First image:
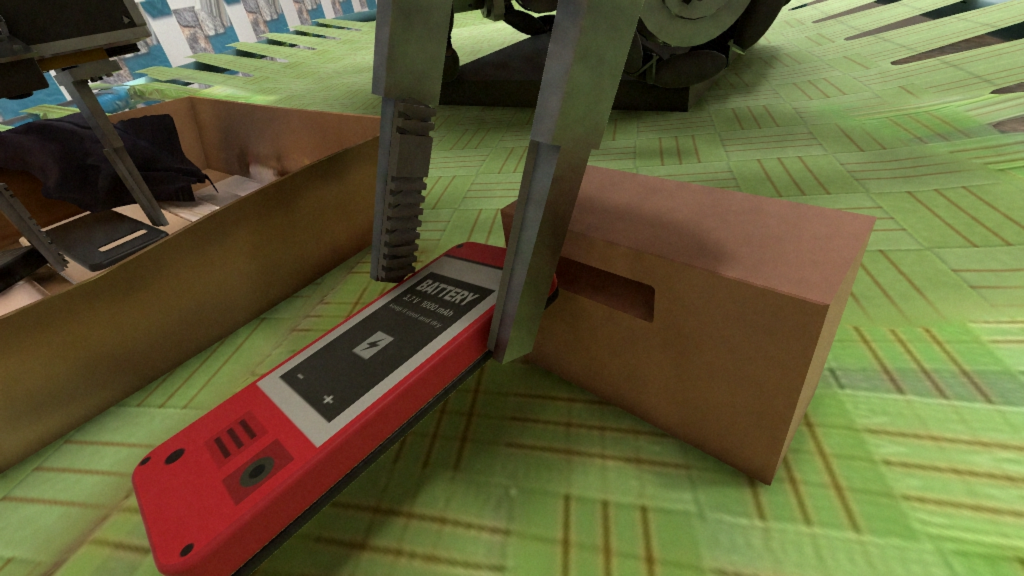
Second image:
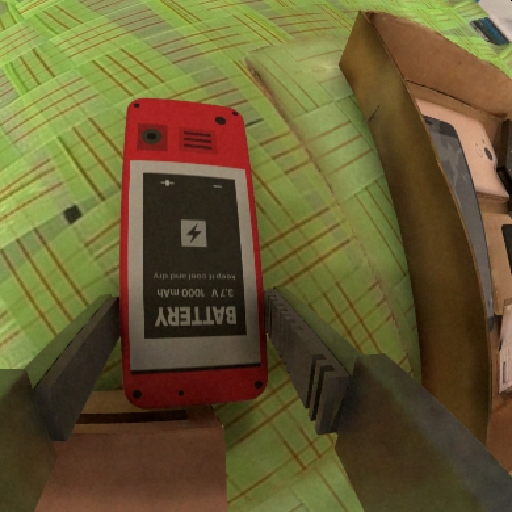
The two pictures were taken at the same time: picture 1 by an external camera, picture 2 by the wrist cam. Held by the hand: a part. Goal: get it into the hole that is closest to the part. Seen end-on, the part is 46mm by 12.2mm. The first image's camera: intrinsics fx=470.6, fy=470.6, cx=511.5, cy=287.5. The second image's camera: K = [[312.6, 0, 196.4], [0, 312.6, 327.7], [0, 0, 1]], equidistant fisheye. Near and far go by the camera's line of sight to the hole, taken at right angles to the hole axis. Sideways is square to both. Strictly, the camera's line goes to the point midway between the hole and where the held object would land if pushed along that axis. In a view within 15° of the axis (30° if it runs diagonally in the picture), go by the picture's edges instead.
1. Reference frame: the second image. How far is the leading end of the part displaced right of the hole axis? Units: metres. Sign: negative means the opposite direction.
0.026
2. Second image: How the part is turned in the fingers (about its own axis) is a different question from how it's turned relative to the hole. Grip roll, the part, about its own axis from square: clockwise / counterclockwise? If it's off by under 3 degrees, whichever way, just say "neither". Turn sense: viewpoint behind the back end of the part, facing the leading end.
counterclockwise
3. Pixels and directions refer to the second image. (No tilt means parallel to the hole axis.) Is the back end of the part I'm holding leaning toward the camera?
No.
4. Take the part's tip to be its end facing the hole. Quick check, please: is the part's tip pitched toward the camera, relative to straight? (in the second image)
Yes
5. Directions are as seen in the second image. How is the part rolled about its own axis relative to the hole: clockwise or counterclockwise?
counterclockwise
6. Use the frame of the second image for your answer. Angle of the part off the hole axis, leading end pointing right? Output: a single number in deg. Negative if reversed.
-1
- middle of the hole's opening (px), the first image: (583, 280)
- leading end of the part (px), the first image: (511, 262)
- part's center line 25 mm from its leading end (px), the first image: (457, 303)
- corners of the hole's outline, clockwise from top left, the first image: (523, 243), (655, 287), (653, 324), (527, 275)
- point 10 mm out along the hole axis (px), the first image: (564, 297)
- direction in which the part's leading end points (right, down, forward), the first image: [0.66, -0.54, 0.52]
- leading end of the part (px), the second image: (196, 402)
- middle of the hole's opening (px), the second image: (116, 417)
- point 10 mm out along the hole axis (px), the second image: (113, 387)
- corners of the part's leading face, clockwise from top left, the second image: (132, 403), (247, 394), (262, 399), (133, 411)
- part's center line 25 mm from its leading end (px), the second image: (193, 324)
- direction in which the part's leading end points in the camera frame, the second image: [0.04, 1.00, -0.06]
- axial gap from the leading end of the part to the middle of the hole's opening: 0.004 m
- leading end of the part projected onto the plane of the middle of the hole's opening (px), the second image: (197, 413)
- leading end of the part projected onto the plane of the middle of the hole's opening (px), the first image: (518, 257)
